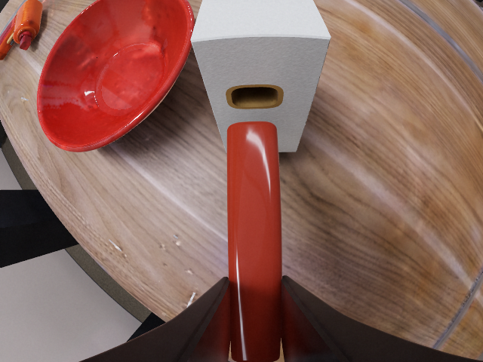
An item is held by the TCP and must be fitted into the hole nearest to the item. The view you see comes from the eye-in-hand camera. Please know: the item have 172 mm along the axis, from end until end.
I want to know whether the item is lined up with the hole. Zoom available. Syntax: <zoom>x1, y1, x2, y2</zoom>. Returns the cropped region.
<zoom>130, 70, 400, 340</zoom>
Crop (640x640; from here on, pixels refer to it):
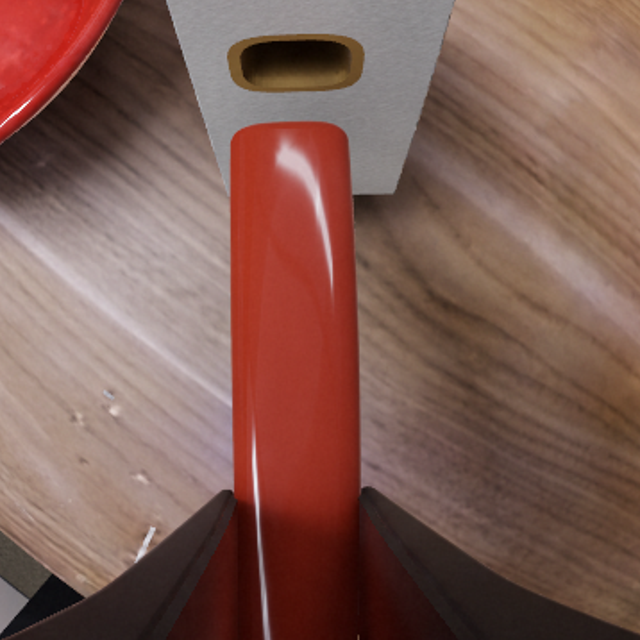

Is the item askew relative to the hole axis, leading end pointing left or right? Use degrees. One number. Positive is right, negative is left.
-1

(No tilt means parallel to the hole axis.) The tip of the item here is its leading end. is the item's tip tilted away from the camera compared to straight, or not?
yes

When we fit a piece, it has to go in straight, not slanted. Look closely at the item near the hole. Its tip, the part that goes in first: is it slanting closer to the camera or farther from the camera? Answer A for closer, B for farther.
B

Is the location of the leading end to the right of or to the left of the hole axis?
Left

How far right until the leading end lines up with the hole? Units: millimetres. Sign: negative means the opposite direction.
1.6
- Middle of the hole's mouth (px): [296, 64]
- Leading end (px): [289, 134]
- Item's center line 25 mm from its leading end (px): [293, 265]
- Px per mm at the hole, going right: 5.3
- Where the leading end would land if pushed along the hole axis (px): [287, 65]
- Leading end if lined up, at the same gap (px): [298, 134]
